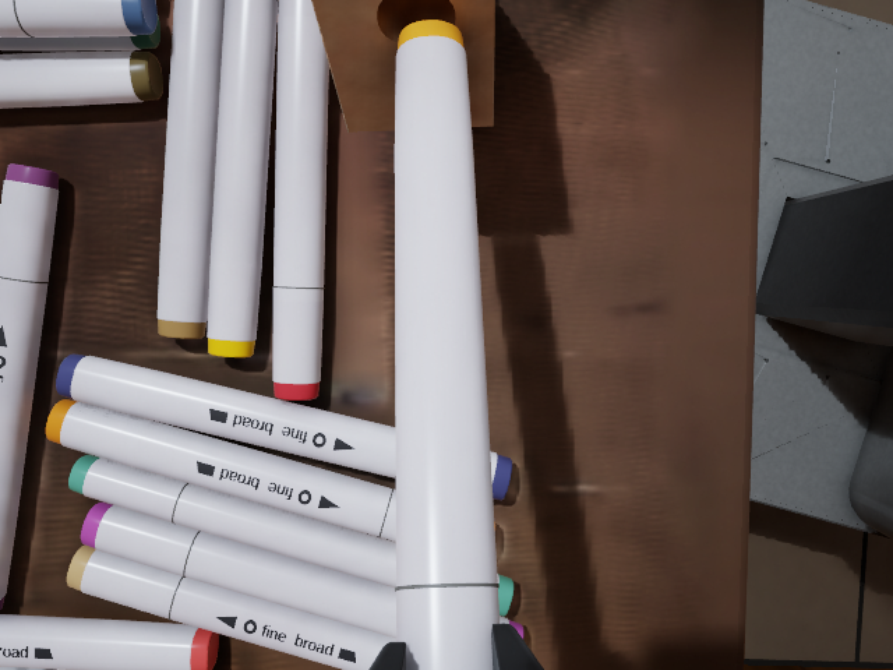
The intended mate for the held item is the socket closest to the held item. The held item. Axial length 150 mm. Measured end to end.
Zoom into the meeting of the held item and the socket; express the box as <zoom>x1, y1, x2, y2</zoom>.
<zoom>210, 0, 560, 350</zoom>
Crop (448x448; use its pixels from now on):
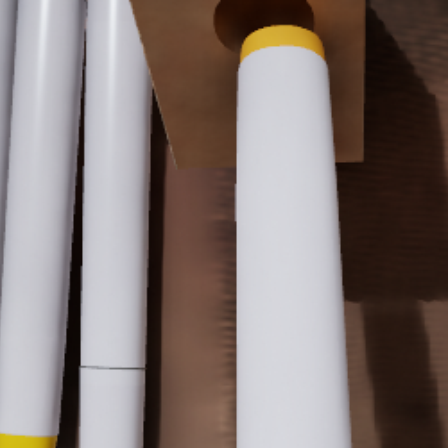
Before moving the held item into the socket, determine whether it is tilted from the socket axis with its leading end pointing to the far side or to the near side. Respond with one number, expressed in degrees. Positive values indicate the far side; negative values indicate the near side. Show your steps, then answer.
Leading end at (282, 51)
50 mm back along its center line: (289, 302)
If it were straight, that would be at (282, 301)
The difference has a component of 0.6 px to the far side
At about 3.44 px/mm, that's 0.6 / 3.44 = 0.2 mm
Its rear end leans asin(0.2 / 50) = 0° that way
So: 0
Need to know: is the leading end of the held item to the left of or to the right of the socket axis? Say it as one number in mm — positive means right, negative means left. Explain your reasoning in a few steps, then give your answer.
Leading end at (282, 51), socket at (264, 23)
Gap along the axis ≈ 0.7 mm
Pushed straight in, it lands at (282, 48)
Its miss has a component of 18.4 px right
Scale that way ≈ 5.89 px/mm
Offset = 18.4 / 5.89 = 3.1 mm
So: 3.1
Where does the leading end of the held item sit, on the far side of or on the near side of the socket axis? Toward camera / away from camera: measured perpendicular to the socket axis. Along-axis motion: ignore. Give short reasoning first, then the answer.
Leading end at (282, 51), socket at (264, 23)
Gap along the axis ≈ 0.7 mm
Pushed straight in, it lands at (282, 48)
Its miss has a component of 24.1 px to the far side
Scale that way ≈ 4.65 px/mm
Offset = 24.1 / 4.65 = 5.2 mm
So: Far side
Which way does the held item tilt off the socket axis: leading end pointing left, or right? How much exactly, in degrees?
Left, 1°
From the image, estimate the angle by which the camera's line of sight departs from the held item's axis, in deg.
44°
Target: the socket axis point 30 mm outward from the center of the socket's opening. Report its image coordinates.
(262, 168)
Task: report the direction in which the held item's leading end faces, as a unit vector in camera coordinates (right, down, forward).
[-0.03, -0.92, 0.39]
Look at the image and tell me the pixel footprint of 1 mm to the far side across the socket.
4.8
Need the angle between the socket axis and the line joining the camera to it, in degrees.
43°
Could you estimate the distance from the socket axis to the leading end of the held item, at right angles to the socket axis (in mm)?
6.0 mm
